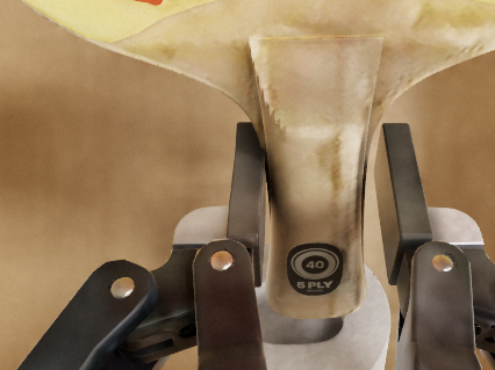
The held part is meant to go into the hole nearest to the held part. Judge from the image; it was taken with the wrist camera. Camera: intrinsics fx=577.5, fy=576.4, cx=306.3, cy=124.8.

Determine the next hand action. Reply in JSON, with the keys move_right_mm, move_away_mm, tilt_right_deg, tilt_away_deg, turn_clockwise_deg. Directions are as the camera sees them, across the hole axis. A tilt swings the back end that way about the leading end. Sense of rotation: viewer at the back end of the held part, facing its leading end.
{"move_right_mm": -6.8, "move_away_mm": 0.6, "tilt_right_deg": -1, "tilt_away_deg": 5, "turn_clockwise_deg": 0}
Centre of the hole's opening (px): (295, 310)
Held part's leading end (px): (315, 287)
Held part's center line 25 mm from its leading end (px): (317, 242)
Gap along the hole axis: 14.5 mm
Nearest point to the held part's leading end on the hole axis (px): (294, 285)
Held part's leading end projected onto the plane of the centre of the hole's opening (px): (315, 312)
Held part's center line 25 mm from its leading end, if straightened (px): (316, 236)
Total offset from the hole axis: 6.9 mm
